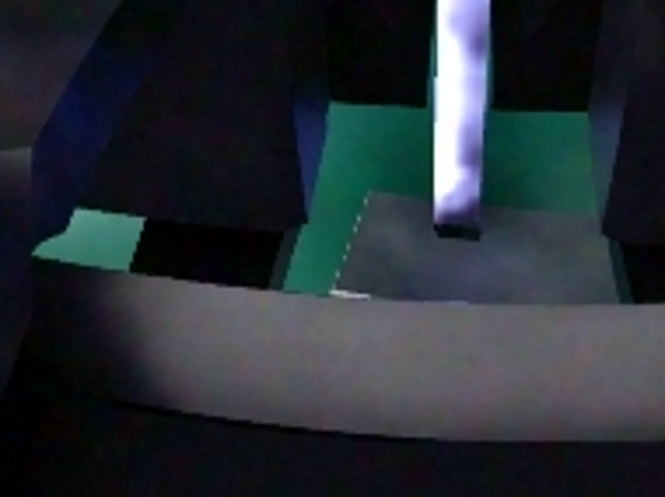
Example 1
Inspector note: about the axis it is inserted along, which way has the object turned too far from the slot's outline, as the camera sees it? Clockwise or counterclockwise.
counterclockwise

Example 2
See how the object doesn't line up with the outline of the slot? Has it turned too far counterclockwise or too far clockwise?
counterclockwise

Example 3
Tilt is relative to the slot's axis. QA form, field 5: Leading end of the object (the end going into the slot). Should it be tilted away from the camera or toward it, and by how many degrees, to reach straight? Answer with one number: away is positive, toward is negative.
4°
